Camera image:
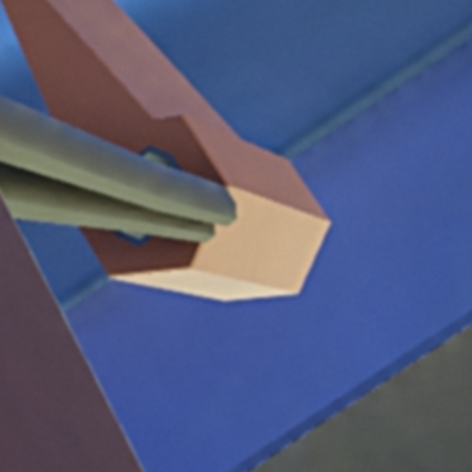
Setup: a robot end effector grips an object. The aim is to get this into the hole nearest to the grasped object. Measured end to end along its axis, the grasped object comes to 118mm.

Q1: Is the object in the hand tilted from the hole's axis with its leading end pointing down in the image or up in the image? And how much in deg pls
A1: up, 1.4°
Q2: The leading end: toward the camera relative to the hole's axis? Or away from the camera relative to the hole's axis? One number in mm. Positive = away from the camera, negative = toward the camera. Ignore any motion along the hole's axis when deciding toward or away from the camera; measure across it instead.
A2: -8
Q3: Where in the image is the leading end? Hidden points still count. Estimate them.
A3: [209, 212]
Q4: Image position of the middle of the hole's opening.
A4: [144, 195]
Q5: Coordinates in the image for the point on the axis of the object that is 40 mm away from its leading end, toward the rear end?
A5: [31, 168]
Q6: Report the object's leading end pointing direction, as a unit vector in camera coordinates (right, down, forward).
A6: [0.42, 0.12, 0.90]
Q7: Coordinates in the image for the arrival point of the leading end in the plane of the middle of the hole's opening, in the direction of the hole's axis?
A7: [214, 214]
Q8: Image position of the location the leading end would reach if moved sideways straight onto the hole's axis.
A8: [138, 193]
